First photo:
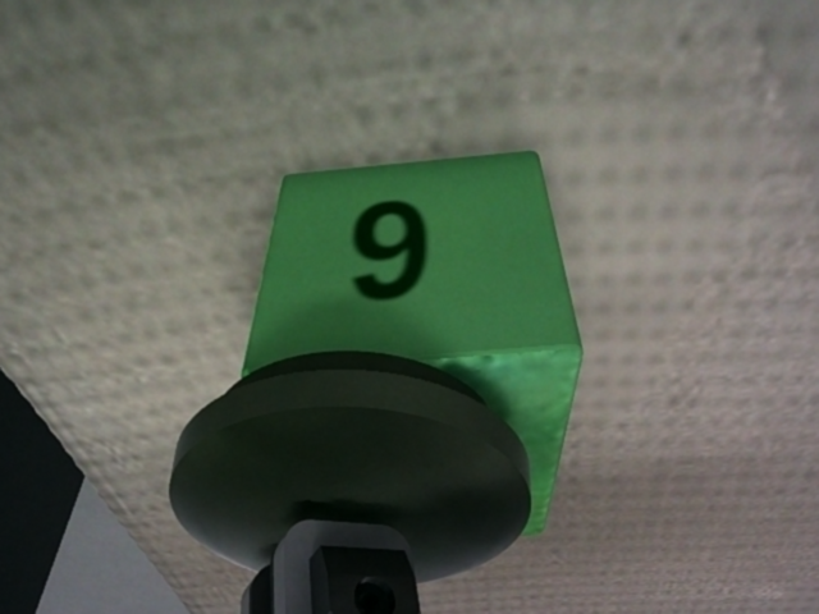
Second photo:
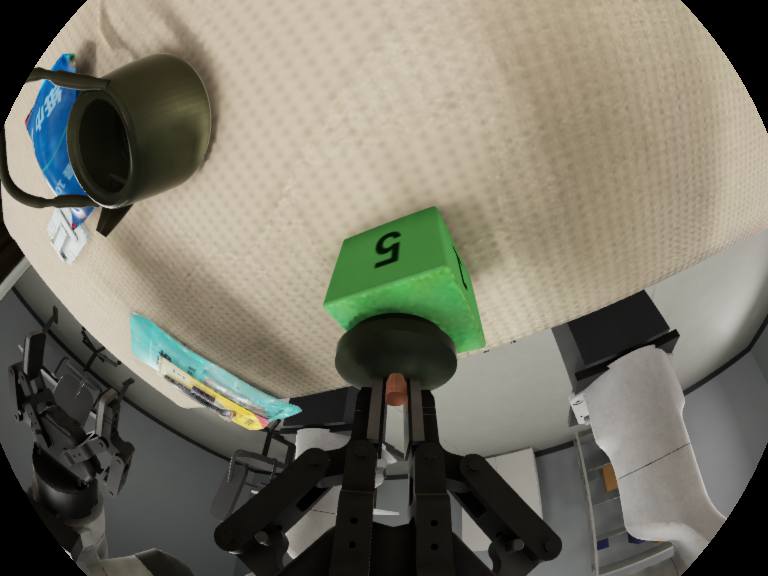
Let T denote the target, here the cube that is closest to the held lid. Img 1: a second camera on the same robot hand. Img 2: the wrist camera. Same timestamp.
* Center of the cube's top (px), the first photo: (403, 468)
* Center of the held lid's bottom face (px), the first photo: (356, 444)
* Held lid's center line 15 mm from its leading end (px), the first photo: (351, 513)
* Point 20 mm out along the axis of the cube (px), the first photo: (403, 558)
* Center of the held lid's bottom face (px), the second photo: (396, 346)
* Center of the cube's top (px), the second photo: (410, 330)
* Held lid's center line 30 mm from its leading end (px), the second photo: (395, 394)
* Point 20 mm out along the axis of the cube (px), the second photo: (409, 360)
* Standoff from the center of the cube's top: 1.9 mm
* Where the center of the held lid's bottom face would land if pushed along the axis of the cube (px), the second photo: (396, 344)
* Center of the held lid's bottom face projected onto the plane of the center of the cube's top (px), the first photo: (356, 436)
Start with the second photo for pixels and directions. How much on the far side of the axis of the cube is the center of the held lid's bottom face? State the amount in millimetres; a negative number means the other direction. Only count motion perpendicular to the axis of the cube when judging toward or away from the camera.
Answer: +12.9
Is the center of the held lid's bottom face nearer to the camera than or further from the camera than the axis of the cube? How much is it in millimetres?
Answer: Further, 12.9 mm
